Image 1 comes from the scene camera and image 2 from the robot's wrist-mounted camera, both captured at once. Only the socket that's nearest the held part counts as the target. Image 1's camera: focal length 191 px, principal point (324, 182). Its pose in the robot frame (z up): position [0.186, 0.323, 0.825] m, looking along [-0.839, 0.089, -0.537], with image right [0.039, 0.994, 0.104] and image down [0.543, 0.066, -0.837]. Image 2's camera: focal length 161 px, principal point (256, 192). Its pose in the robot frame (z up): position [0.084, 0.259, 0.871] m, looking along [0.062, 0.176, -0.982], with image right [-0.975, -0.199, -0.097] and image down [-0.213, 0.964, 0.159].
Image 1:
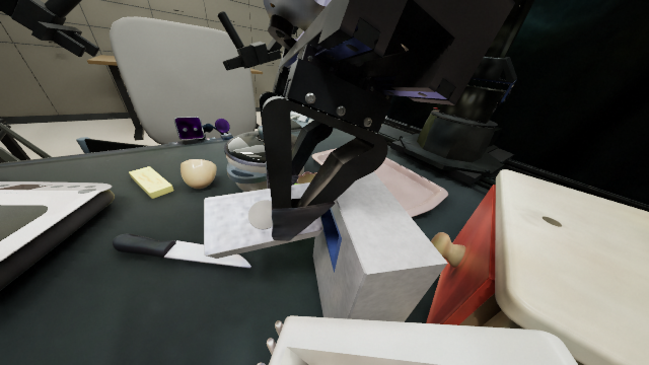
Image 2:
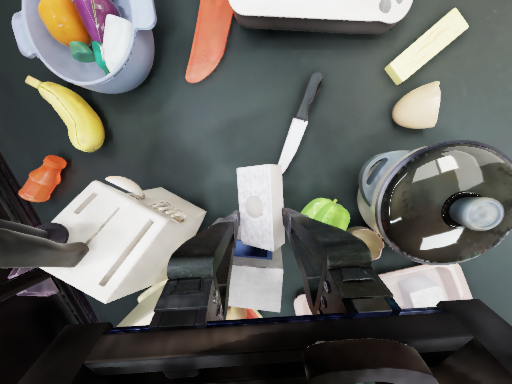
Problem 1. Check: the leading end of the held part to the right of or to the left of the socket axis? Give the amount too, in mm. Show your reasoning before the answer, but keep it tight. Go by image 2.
Leading end at (262, 243), socket at (245, 247)
Gap along the axis ≈ 6.1 mm
Pushed straight in, it lands at (262, 249)
Its miss has a component of 17.3 px right
Scale that way ≈ 1.06 px/mm
Offset = 17.3 / 1.06 = 16.3 mm
Final answer: right, 16.3 mm

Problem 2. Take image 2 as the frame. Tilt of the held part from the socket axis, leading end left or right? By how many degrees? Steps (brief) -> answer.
Leading end at (262, 243)
50 mm back along its center line: (259, 190)
If it were straight, that would be at (265, 190)
The difference has a component of 5.6 px left
At about 1.11 px/mm, that's 5.6 / 1.11 = 5.0 mm
Its back end leans asin(5.0 / 50) = 6° that way, so its leading end points right
Final answer: right, 6 degrees

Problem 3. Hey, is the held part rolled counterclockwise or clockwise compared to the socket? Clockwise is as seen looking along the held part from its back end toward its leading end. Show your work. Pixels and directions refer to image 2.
Across its leading end, its midline runs from (248, 240) to (280, 247)
Matched to the socket, that would run from (243, 243) to (282, 243)
So it's rolled about 31° clockwise
Final answer: clockwise

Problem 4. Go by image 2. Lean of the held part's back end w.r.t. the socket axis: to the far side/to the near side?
far side

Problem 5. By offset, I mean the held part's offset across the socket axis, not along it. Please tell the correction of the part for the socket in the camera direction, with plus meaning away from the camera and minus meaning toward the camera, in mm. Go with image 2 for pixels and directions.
+1.9 mm
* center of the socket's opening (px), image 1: (328, 225)
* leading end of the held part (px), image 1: (315, 209)
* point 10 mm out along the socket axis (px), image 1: (313, 226)
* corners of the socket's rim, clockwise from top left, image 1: (324, 191), (338, 235), (332, 263), (320, 217)
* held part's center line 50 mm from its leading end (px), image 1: (244, 222)
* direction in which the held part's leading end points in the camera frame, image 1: [0.95, -0.14, 0.27]
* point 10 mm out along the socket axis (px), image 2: (245, 237)
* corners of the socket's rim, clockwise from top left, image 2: (227, 239), (267, 243), (266, 257), (219, 253)
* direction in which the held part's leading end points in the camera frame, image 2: [0.06, 1.00, 0.08]
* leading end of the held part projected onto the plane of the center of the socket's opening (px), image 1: (323, 208)
